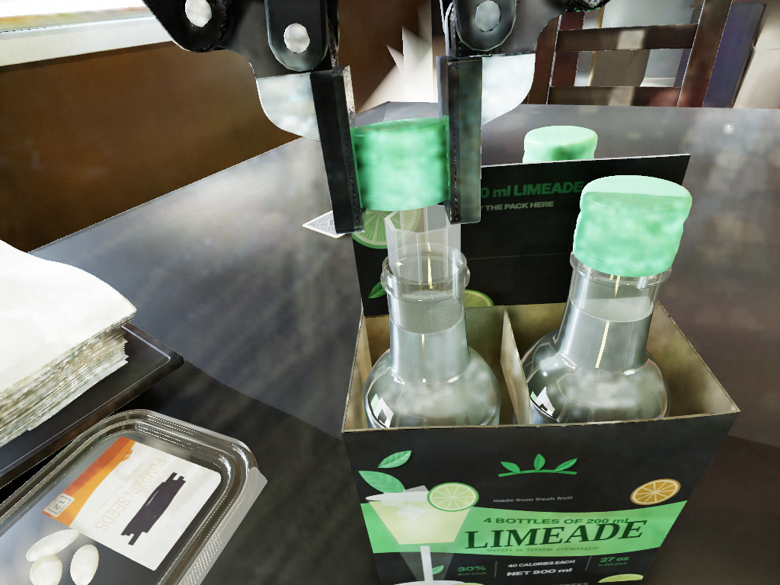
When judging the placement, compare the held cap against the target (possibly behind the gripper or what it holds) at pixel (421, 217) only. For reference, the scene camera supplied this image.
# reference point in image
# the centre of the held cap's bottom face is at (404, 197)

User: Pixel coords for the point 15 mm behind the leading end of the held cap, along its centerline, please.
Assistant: (399, 139)
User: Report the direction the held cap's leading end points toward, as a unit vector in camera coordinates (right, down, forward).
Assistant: [0.11, 0.89, 0.45]
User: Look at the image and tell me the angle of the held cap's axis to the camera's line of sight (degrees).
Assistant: 75.3 degrees
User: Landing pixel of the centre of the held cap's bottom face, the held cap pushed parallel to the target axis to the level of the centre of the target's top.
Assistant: (406, 212)
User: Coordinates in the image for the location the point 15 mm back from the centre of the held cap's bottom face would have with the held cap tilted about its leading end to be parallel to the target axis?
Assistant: (400, 140)
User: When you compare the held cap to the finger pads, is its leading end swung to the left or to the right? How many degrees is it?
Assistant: Right, 0.7 degrees
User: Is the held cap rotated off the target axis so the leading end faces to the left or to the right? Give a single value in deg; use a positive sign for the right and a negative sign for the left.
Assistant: 1.1
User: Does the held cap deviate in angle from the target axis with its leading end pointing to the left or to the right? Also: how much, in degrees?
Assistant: Right, 1.1 degrees
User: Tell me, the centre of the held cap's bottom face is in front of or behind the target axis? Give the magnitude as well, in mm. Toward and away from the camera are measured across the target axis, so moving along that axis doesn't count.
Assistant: Behind, 4 mm
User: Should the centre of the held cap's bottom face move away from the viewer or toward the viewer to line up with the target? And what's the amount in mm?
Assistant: Toward, 4 mm
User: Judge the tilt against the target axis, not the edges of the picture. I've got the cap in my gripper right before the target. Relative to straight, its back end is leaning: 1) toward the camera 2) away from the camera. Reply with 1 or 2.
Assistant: 2
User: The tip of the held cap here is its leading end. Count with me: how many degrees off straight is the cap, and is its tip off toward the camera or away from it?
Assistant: 6.9 degrees, toward the camera.
